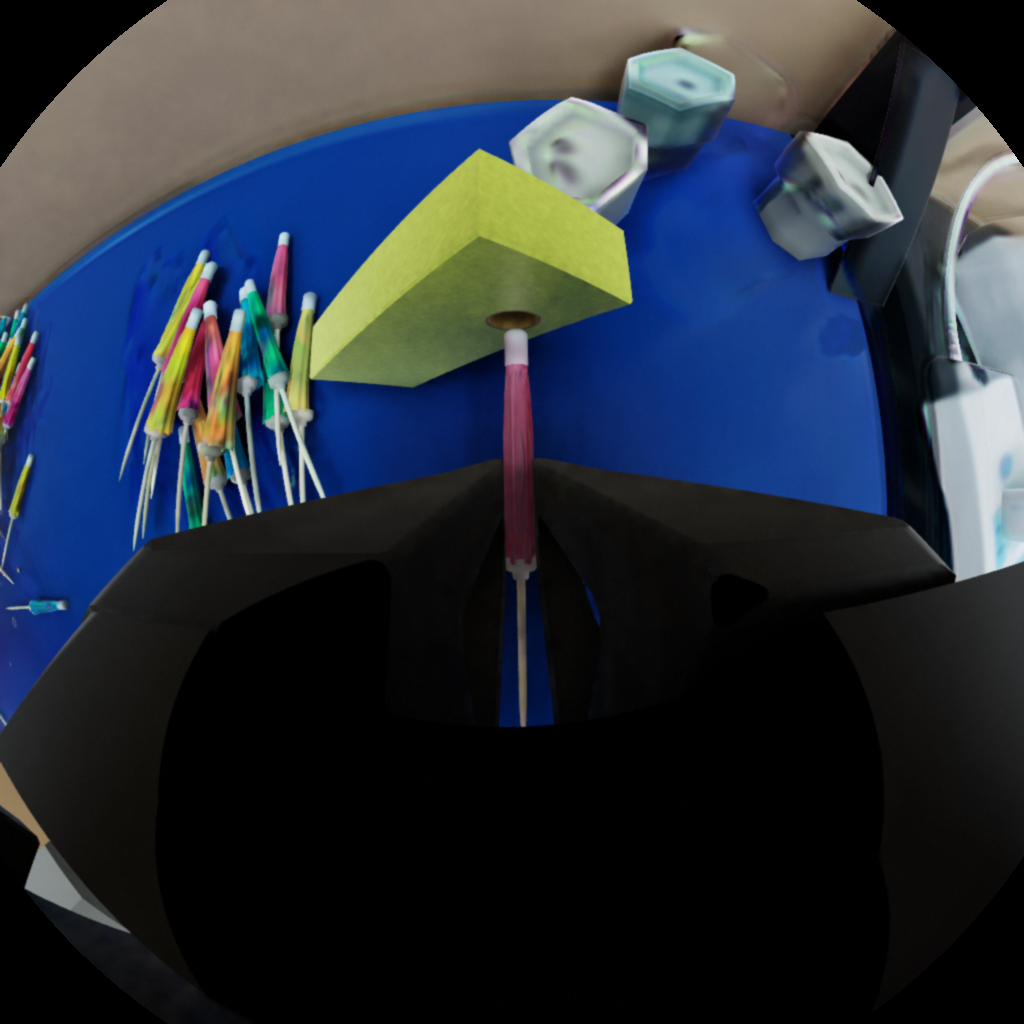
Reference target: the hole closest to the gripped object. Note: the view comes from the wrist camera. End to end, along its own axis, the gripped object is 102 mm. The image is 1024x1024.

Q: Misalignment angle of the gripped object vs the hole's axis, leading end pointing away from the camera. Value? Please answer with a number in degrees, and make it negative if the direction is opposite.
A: -5

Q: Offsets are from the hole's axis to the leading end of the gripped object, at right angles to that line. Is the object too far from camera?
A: Yes
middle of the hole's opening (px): [513, 320]
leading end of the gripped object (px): [515, 329]
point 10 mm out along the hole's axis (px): [514, 363]
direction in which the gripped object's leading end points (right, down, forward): [-0.02, -0.99, -0.16]
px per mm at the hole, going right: 4.6
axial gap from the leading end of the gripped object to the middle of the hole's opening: 1.6 mm
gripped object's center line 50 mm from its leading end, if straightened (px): [522, 559]
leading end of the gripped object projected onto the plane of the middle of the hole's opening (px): [515, 323]
